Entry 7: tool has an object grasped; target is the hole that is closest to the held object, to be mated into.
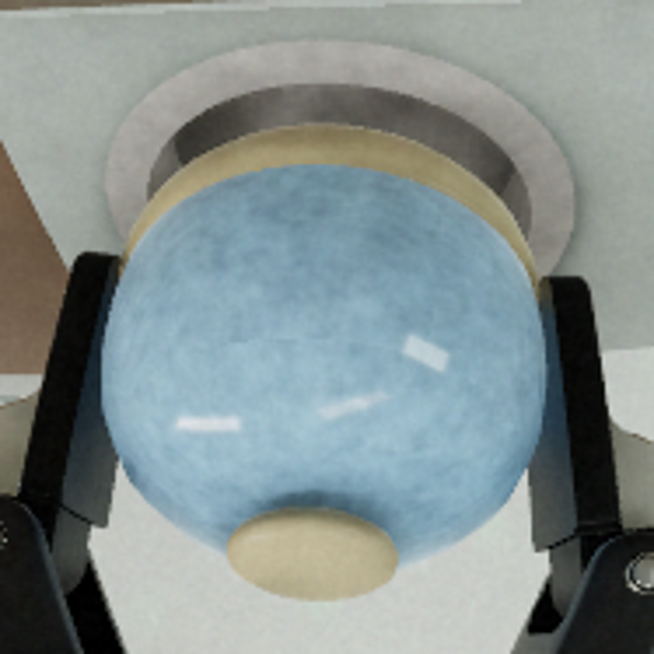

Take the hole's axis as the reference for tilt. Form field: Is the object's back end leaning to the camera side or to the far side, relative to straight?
The back end leans 15° to the camera side.
